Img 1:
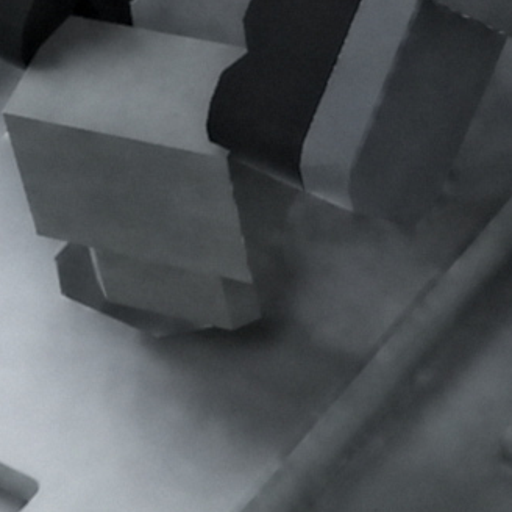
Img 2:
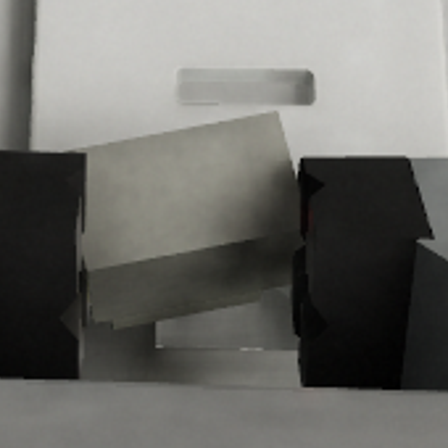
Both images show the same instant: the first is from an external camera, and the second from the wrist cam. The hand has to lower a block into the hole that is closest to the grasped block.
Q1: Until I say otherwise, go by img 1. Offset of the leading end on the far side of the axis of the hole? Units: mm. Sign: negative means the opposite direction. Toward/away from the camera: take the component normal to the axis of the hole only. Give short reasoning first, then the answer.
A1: Img 1: leading end at (186, 283), hole at (140, 280)
Img 2: leading end at (178, 281), hole at (240, 304)
Let g be the gap along the axis, d the offset away from img 1's camera, and s the offset to the right in img 1
s ≈ 4.1 mm
In img 1 it looks -1.1 mm out along the axis: 0.71 g + 0.71 d - 0.01 s = -1.1
In img 2 it looks -7.1 mm across the axis (right is positive): 0.89 d - 0.46 s = -7.1
Solving: g = 4.4 mm, d = -5.9 mm
Final answer: -5.9
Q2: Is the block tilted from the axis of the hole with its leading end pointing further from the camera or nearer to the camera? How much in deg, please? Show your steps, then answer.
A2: If it were straight, the block would be seen about 45° from end-on
It's seen about 41° from end-on
Its back end leans 45 - 41 = 4° nearer to the camera, so its leading end points further from the camera
Final answer: Further, 4°
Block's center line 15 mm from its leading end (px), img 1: (161, 172)
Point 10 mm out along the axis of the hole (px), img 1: (124, 205)
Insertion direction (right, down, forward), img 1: [0.21, 0.68, 0.70]
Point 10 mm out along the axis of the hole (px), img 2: (247, 279)
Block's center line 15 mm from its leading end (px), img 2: (181, 232)
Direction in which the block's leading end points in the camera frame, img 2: [0.06, 0.42, 0.90]
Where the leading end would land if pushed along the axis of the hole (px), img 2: (176, 291)
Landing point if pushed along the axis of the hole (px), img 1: (193, 315)
